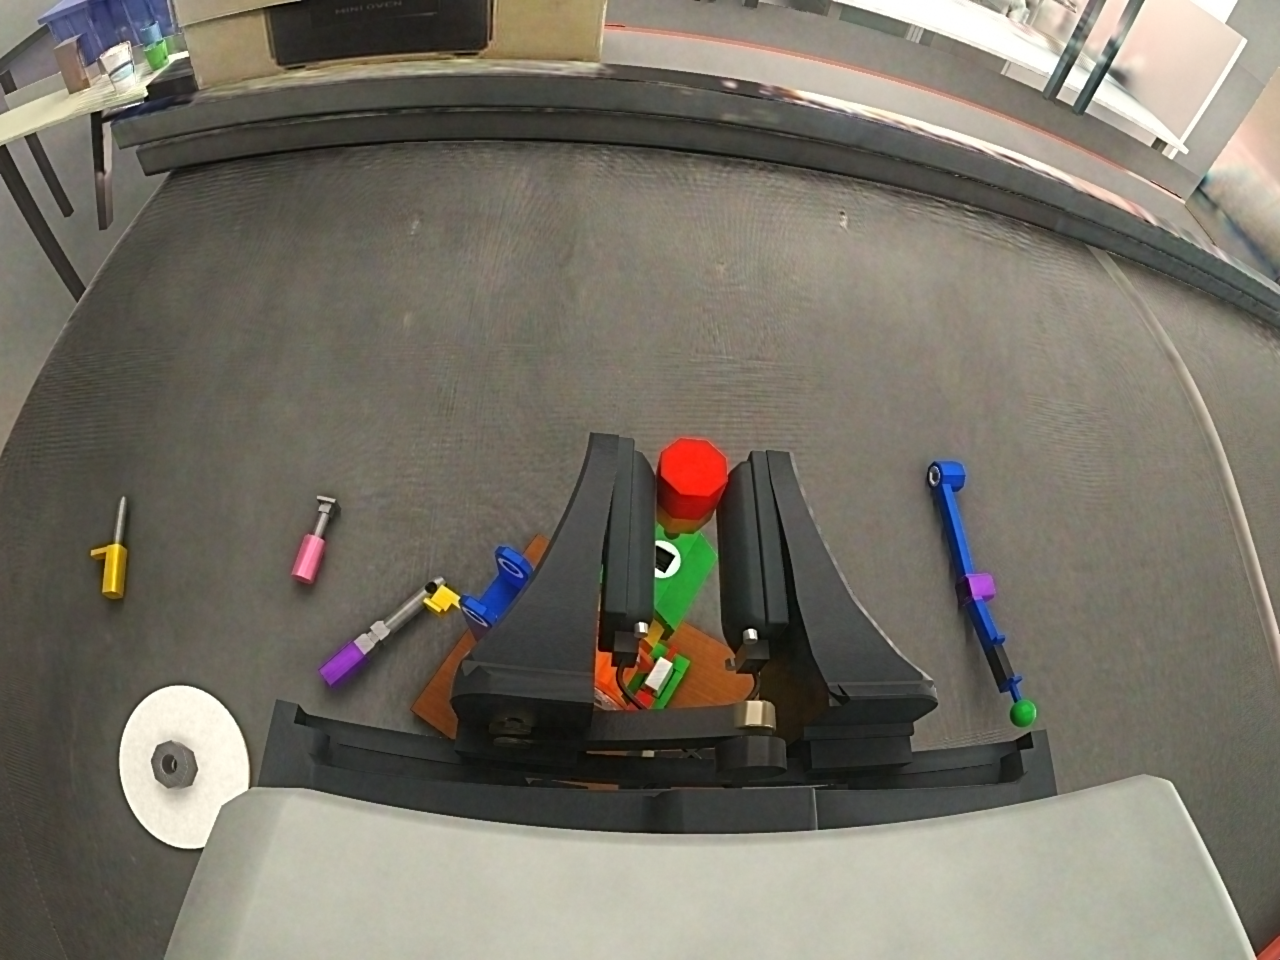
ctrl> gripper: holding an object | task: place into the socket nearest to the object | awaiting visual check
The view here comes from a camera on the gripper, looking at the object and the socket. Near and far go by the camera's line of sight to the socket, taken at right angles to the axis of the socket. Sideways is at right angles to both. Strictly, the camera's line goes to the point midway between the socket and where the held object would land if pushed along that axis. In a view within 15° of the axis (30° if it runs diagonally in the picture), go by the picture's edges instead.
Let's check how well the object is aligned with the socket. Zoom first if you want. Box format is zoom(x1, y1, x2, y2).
zoom(580, 480, 720, 620)
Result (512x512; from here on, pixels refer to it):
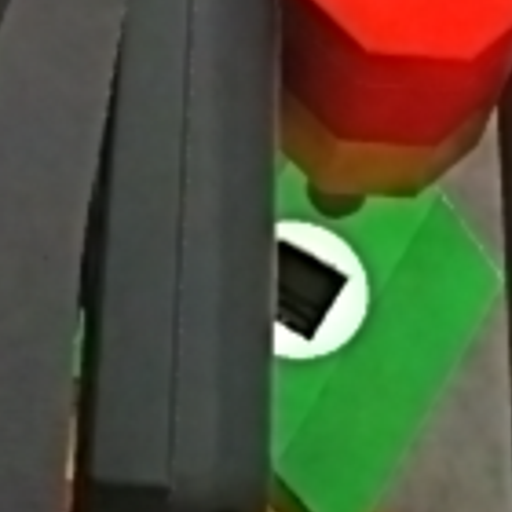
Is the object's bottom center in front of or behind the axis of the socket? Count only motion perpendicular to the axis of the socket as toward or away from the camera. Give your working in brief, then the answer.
Bottom at (332, 200), socket at (295, 288)
Gap along the axis ≈ 25.0 mm
Pushed straight in, it lands at (285, 315)
Its miss has a component of 28.5 px toward the viewer
Scale that way ≈ 10.3 px/mm
Offset = 28.5 / 10.3 = 2.8 mm
Answer: In front
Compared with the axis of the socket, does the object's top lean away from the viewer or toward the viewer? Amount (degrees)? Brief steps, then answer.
Bottom at (332, 200)
20 mm back along its center line: (375, 76)
If it were straight, that would be at (380, 84)
The difference has a component of 5.3 px away from the viewer
At about 12.27 px/mm, that's 5.3 / 12.27 = 0.4 mm
Its top leans asin(0.4 / 20) = 1° that way, so its bottom points toward the viewer
Answer: 1° away
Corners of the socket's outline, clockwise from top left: (282, 241), (345, 278), (309, 337), (244, 298)
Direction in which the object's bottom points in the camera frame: [-0.11, 0.51, 0.85]
